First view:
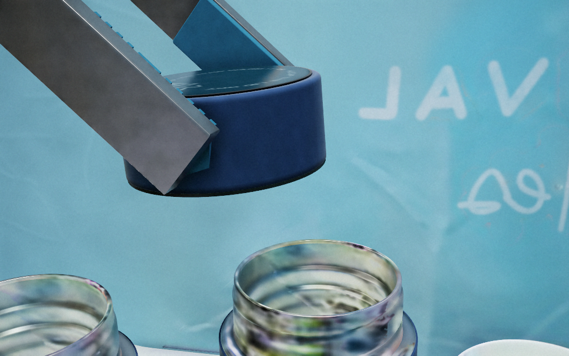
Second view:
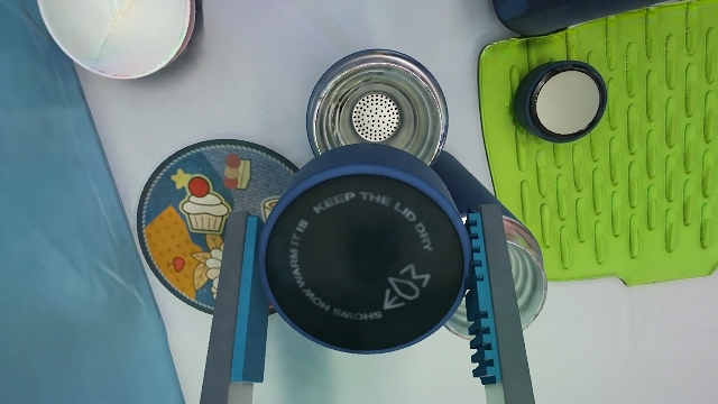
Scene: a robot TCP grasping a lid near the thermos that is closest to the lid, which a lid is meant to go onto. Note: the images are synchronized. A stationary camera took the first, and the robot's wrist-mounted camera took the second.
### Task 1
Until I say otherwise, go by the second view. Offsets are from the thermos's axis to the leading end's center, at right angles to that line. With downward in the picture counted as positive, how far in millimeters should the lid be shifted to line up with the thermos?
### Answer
-31.9 mm
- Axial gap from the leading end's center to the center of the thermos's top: 30.5 mm
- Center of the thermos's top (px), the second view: [377, 129]
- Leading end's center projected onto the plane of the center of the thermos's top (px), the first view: [231, 252]
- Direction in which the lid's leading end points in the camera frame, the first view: [0.08, 0.96, 0.28]
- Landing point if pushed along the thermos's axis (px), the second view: [367, 205]
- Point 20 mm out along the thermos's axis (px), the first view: [317, 213]
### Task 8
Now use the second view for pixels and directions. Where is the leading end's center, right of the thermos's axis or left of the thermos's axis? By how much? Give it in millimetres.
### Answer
Left, 4.0 mm
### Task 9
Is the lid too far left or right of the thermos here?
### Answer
left
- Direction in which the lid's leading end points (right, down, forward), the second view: [0.04, -0.35, 0.94]
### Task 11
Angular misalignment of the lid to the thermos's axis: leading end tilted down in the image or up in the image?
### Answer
Up
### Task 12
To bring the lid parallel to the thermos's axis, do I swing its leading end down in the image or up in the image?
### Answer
Down
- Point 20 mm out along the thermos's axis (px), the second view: [378, 136]
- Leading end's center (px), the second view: [366, 230]
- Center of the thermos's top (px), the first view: [317, 272]
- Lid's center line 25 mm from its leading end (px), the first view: [218, 87]
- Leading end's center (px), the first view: [227, 165]
